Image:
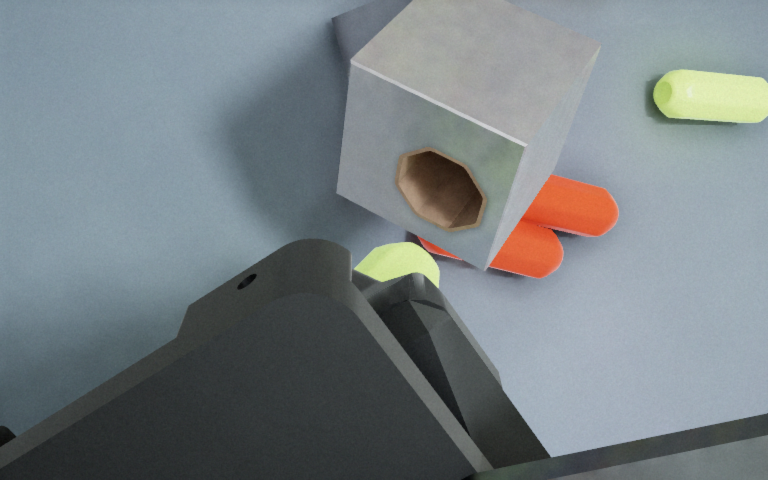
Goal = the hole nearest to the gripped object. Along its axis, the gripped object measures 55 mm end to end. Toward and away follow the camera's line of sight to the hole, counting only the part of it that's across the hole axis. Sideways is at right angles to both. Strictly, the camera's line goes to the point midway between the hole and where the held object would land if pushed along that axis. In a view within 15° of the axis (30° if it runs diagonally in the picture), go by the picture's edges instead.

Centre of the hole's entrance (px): (439, 190)
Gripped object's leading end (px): (421, 259)
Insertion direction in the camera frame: [0.51, -0.62, 0.60]
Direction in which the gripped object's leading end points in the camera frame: [0.65, -0.65, 0.40]
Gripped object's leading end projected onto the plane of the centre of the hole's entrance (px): (447, 224)
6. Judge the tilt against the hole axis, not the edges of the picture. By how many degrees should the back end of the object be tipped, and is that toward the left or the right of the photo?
6°, toward the right.
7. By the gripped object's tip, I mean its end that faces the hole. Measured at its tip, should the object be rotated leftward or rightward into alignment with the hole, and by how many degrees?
Leftward, 6°
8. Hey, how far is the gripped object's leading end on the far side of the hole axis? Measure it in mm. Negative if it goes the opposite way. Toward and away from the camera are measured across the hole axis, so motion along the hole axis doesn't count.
8
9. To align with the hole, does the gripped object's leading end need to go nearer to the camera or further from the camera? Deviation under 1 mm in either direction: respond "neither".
Nearer
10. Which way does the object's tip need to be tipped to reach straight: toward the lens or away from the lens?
Away from the lens, by 13°.
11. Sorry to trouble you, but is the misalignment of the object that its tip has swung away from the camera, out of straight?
No
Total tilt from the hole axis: 14°
